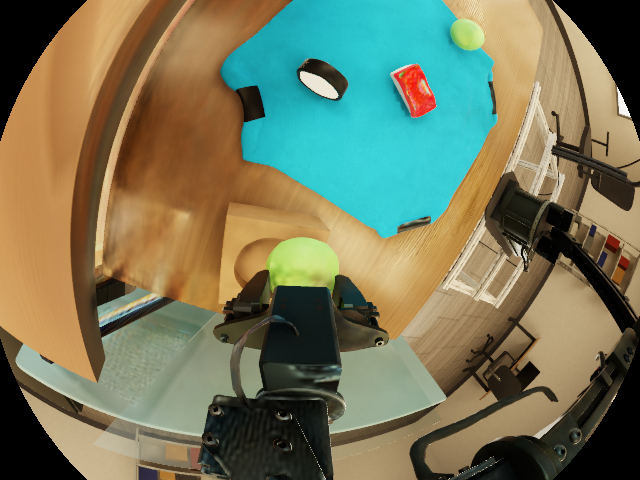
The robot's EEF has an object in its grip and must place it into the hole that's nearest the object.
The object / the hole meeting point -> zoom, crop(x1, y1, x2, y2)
crop(210, 150, 410, 350)
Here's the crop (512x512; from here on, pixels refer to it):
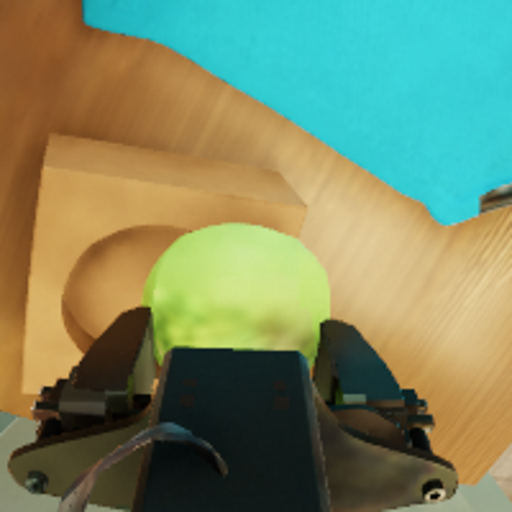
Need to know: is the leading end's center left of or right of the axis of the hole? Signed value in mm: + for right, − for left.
+27.8
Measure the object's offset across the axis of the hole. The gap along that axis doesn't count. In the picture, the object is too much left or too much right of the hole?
Too much right
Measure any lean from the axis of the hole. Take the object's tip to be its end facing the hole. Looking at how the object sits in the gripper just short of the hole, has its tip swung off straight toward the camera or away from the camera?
Its tip has swung 3° away from the camera.
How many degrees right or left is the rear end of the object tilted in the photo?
14° left.
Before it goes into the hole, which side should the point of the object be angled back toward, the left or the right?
It should be angled back toward the left.
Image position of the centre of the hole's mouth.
(152, 308)
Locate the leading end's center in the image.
(237, 308)
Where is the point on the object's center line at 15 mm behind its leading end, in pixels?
(237, 335)
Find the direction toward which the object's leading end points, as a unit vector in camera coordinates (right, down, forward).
[-0.06, -0.45, 0.89]
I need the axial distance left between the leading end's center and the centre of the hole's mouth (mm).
15.1
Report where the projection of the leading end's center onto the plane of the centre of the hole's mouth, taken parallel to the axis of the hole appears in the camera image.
(227, 285)
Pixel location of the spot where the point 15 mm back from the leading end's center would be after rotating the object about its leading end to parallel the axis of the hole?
(249, 335)
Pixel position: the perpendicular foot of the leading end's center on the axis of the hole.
(157, 334)
